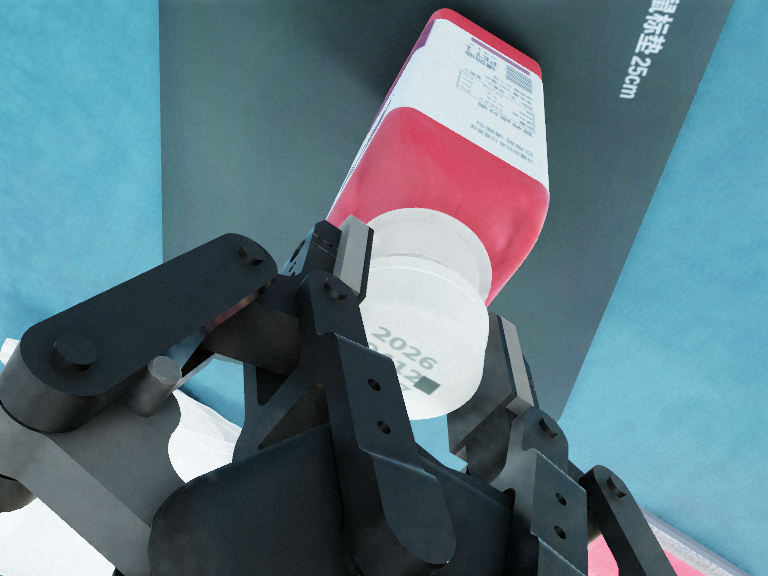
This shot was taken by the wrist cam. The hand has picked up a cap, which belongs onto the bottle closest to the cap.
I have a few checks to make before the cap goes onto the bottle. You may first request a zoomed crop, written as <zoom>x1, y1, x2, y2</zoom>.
<zoom>300, 230, 530, 460</zoom>
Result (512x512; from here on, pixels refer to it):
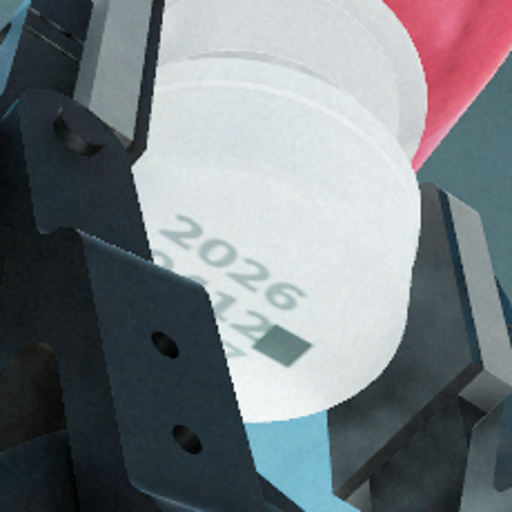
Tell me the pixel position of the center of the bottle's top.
[243, 178]
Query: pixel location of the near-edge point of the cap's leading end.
[272, 61]
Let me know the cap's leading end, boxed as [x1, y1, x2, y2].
[68, 56, 421, 320]
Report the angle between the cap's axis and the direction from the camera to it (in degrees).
44°
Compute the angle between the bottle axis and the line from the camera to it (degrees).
36°
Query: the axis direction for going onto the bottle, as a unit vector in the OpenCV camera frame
[0.16, -0.55, 0.82]
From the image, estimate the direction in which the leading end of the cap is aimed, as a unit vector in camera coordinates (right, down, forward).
[0.18, -0.64, 0.75]
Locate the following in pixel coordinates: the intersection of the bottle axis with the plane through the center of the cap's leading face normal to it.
[239, 196]
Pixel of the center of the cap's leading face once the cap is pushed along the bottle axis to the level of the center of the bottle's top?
[245, 179]
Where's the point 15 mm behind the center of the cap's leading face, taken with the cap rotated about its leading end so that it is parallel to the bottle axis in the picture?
[223, 280]
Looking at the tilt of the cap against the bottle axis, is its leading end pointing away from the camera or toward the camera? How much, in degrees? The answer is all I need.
Toward, 7°
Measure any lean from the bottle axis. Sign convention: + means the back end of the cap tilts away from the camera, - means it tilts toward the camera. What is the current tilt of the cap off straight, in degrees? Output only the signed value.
+7
